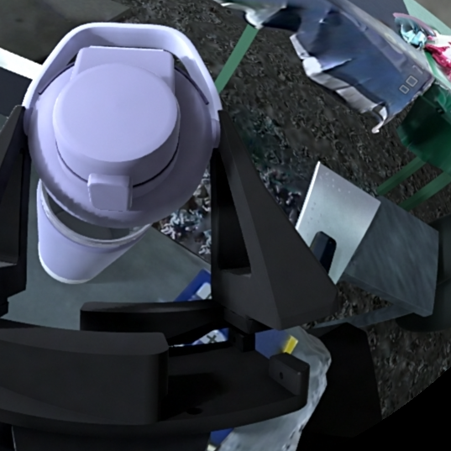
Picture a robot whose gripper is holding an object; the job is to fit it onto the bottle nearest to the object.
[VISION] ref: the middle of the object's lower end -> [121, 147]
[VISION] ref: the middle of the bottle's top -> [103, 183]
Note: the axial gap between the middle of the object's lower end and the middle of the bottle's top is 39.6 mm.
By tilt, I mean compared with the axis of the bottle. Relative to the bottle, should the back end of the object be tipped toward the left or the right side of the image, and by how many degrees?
Toward the right side, 12 degrees
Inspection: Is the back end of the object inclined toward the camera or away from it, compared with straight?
The back end is inclined 5° toward the camera.
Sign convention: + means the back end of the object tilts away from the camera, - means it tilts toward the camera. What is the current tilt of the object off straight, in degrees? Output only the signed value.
-5
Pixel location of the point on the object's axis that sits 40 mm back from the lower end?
[119, 86]
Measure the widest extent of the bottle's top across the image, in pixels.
126 px
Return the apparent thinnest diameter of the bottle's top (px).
110 px
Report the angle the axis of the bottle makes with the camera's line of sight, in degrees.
25 degrees
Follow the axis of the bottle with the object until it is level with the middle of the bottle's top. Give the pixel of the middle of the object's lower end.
[105, 183]
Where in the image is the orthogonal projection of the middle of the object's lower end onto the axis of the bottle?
[119, 147]
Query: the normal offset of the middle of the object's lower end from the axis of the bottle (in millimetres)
1 mm
